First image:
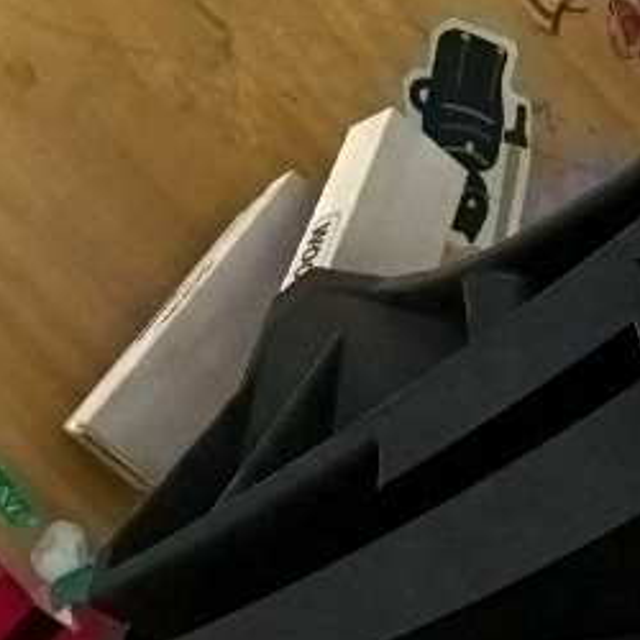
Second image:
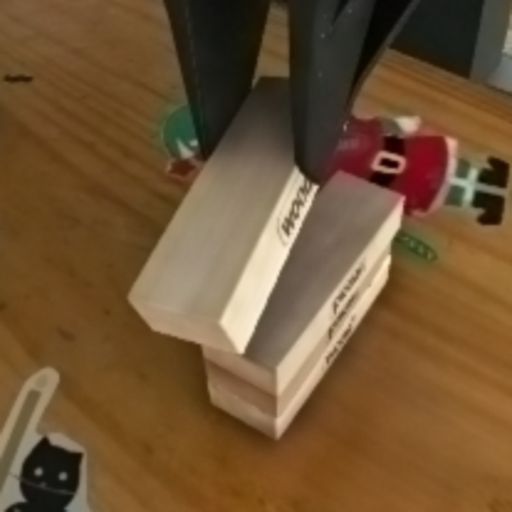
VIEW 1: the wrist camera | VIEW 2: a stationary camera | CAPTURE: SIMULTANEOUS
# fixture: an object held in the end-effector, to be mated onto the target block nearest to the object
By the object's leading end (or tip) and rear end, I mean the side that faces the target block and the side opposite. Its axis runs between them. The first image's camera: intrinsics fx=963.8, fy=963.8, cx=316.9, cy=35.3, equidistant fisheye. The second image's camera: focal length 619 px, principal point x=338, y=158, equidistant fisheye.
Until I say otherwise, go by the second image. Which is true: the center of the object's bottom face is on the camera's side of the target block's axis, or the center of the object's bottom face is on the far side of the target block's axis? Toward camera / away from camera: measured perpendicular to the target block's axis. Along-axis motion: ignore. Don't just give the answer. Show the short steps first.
The second image: leading end at x=259, y=215, target block at x=312, y=254
The first image: leading end at x=334, y=297, target block at x=235, y=327
Let g be the gap along the axis, d the offset away from the second image's camera, and s the offset to the right in the second image
s ≈ -14.1 mm
In the second image it looks 9.1 mm out along the axis: 0.68 g + 0.73 d + 0.04 s = 9.1
In the first image it looks 0.3 mm across the axis (down is positive): 0.91 d - 0.41 s = 0.3
Solving: g = 20.7 mm, d = -6.0 mm
Answer: Camera's side

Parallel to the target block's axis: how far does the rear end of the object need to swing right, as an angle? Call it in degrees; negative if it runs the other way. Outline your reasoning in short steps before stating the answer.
Leading end at x=259, y=215
10 mm back along its center line: x=247, y=189
If it were straight, that would be at x=258, y=185
The difference has a component of 10.4 px left
At about 4.14 px/mm, that's 10.4 / 4.14 = 2.5 mm
Its rear end leans asin(2.5 / 10) = 14° that way, so its leading end points right
Answer: 14

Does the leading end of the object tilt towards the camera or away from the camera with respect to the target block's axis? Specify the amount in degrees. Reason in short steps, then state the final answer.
Leading end at x=259, y=215
10 mm back along its center line: x=247, y=189
If it were straight, that would be at x=258, y=185
The difference has a component of 2.6 px towards the camera
At about 2.74 px/mm, that's 2.6 / 2.74 = 0.9 mm
Its rear end leans asin(0.9 / 10) = 5° that way, so its leading end points away from the camera
Answer: 5° away

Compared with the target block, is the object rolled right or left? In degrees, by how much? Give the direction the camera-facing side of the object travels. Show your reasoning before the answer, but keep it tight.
Across its leading end, its midline runs from x=218, y=209 to x=303, y=222
Matched to the target block, that would run from x=222, y=203 to x=300, y=228
So it's rolled about 10° right
Answer: 10° right
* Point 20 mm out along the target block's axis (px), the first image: x=264, y=318
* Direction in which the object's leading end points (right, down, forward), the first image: [-0.60, 0.38, 0.71]
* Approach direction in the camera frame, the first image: [-0.37, 0.36, 0.86]
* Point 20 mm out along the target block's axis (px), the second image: x=314, y=202
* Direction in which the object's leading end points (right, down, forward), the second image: [0.19, 0.70, 0.69]
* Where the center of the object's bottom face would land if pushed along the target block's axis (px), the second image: x=261, y=270
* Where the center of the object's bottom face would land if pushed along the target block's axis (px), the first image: x=298, y=308
